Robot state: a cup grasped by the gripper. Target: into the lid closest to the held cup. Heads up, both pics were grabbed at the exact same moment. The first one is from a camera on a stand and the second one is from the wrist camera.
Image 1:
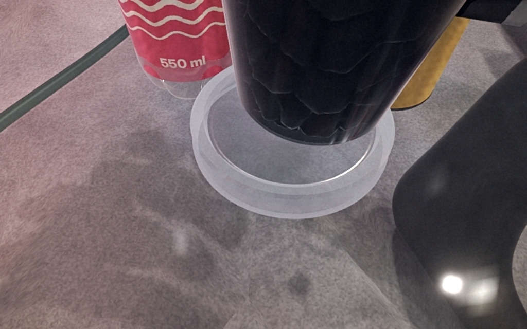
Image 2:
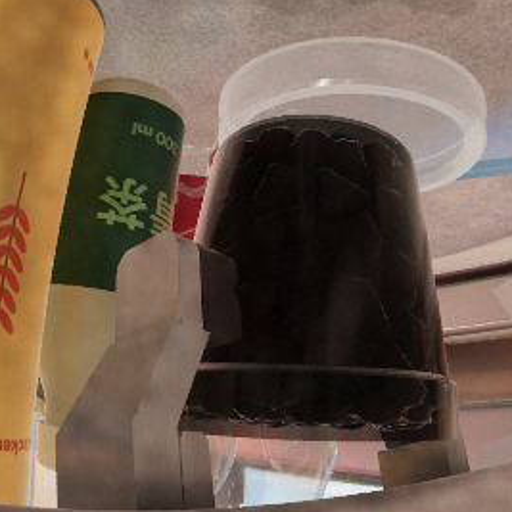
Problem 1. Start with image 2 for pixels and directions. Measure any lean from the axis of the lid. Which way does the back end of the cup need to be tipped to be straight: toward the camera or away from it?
The back end needs to be tipped away from the camera.

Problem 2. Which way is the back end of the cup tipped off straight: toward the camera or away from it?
The back end is tipped toward the camera.

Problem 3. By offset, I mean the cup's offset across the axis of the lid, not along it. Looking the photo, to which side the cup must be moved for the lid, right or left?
Right

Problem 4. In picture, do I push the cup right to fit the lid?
Yes

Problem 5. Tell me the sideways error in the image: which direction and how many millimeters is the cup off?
Left, 9.6 mm
